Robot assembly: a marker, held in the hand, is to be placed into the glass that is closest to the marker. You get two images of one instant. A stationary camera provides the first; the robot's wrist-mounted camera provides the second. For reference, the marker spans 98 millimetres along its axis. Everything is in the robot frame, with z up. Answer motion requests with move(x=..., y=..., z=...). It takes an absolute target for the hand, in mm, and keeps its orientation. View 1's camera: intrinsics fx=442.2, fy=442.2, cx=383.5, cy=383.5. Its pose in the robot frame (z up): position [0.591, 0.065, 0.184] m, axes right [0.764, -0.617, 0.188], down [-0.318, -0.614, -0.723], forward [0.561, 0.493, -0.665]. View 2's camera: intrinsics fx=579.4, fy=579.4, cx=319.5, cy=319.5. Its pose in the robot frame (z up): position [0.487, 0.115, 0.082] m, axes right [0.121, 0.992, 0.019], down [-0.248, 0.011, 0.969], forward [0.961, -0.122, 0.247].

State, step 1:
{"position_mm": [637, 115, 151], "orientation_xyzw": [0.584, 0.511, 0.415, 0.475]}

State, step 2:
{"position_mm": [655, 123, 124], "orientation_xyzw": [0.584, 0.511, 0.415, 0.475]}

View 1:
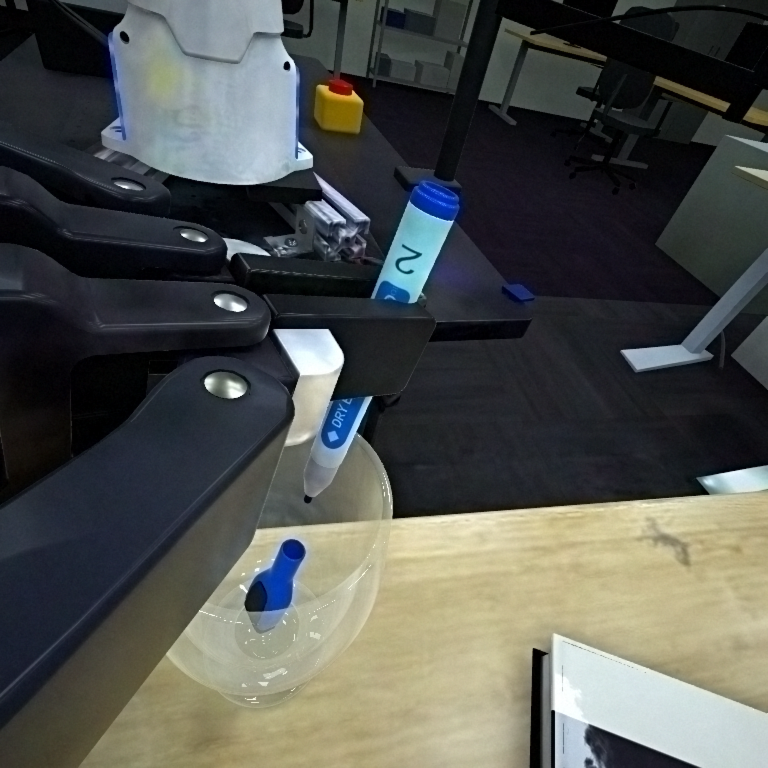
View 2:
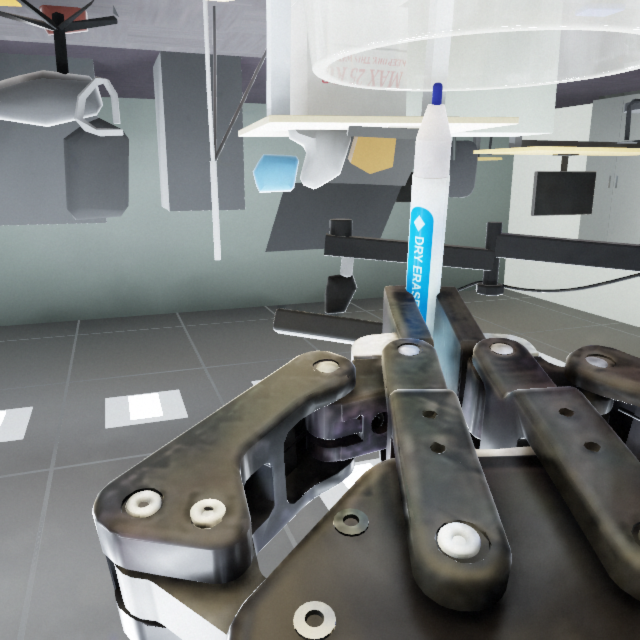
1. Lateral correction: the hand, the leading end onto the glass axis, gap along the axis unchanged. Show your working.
Now at [655, 123, 124]
Move by [-7, 10, 0]
x: 655 - 7 = 648
y: 123 + 10 = 133
z: 124 + 0 = 124
Answer: move(x=648, y=133, z=124)
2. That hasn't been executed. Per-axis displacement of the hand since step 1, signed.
[18, 8, -27]
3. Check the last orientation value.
[0.584, 0.511, 0.415, 0.475]
